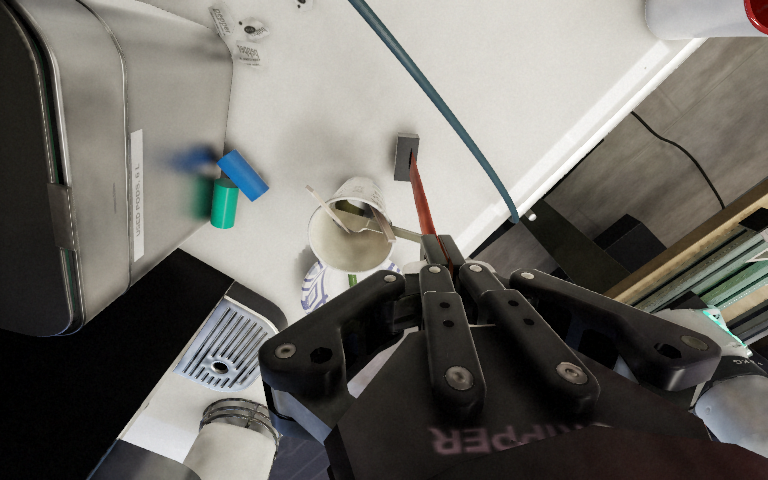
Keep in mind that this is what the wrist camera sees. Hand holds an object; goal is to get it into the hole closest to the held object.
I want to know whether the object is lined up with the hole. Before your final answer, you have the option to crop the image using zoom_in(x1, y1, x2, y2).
zoom_in(360, 110, 460, 210)
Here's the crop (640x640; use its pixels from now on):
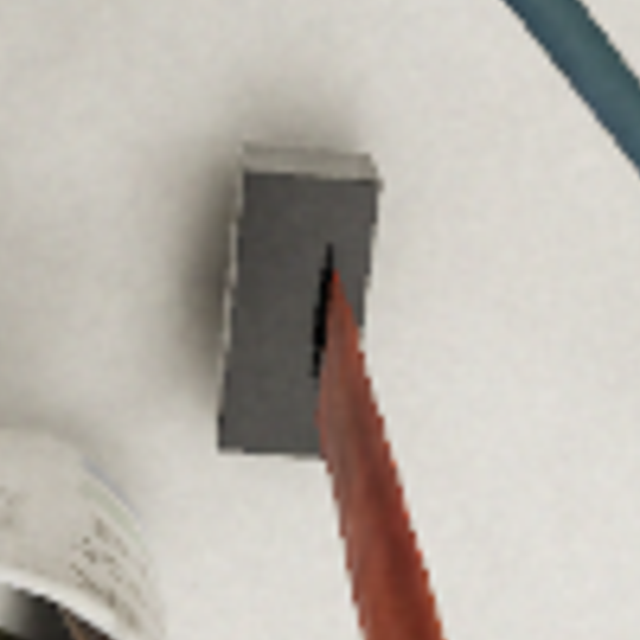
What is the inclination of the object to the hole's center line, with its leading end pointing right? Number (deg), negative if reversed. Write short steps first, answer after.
Leading end at [326, 344]
50 mm back along its center line: [347, 428]
If it were straight, that would be at [344, 431]
The difference has a component of 3.2 px right
At about 6.72 px/mm, that's 3.2 / 6.72 = 0.5 mm
Its rear end leans asin(0.5 / 50) = 1° that way, so its leading end points left
Answer: -1
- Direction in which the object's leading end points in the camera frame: [0.01, -0.46, 0.89]
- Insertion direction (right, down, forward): [0.02, -0.47, 0.88]
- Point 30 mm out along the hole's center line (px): [332, 361]
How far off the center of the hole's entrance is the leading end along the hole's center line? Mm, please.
Unclear from nearly end-on: roughly 2 to 41 mm. A look from the side would help.
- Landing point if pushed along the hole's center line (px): [319, 310]
